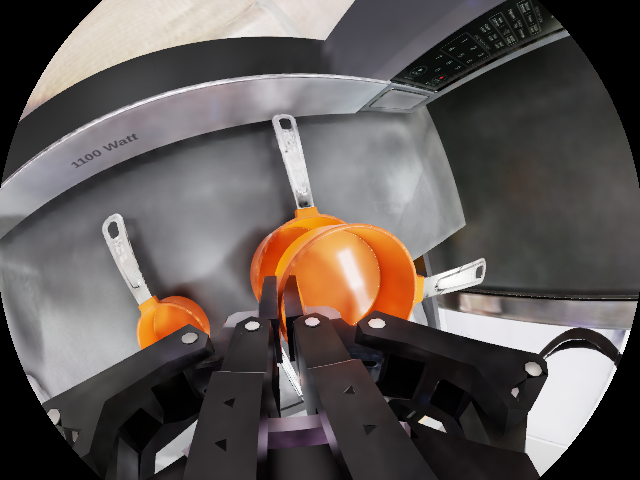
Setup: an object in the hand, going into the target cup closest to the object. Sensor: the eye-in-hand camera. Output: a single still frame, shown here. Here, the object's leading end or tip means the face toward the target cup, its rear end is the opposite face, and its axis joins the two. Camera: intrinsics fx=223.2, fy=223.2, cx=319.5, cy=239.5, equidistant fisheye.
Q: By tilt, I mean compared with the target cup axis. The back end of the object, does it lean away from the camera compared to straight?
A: No
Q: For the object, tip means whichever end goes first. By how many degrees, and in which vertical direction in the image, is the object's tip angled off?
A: 10.3° up
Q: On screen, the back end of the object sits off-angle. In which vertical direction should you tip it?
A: Up
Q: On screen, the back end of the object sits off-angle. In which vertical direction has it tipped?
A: Down
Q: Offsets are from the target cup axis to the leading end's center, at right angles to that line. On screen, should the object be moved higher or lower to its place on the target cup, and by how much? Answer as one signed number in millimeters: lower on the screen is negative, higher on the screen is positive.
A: +1 mm
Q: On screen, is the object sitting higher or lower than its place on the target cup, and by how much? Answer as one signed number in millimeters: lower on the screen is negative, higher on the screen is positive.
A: -1 mm
